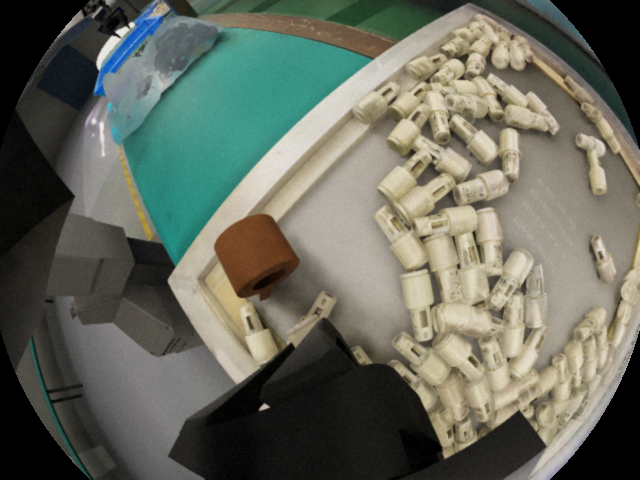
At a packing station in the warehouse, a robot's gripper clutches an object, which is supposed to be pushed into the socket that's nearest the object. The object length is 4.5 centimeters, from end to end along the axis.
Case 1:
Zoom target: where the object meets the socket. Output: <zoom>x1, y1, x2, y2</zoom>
<zoom>220, 250, 340, 370</zoom>
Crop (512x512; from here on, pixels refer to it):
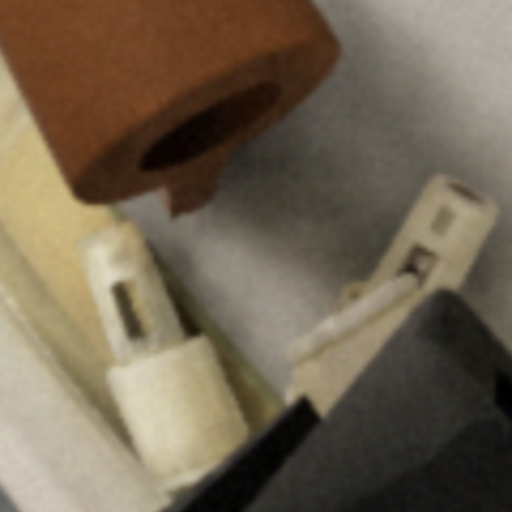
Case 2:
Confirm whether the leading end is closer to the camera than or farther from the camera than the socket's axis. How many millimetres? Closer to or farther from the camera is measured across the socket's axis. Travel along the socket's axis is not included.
Hard to tell from this view: somewhere between 8 mm closer and 2 mm farther. I'd look again from closer, or from another side.
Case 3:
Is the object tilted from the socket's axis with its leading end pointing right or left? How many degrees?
0°
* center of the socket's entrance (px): [211, 128]
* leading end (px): [344, 309]
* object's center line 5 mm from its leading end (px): [367, 342]
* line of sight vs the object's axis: 89°
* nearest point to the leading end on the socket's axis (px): [329, 319]
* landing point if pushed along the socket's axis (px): [223, 113]
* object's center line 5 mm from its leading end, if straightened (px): [367, 342]
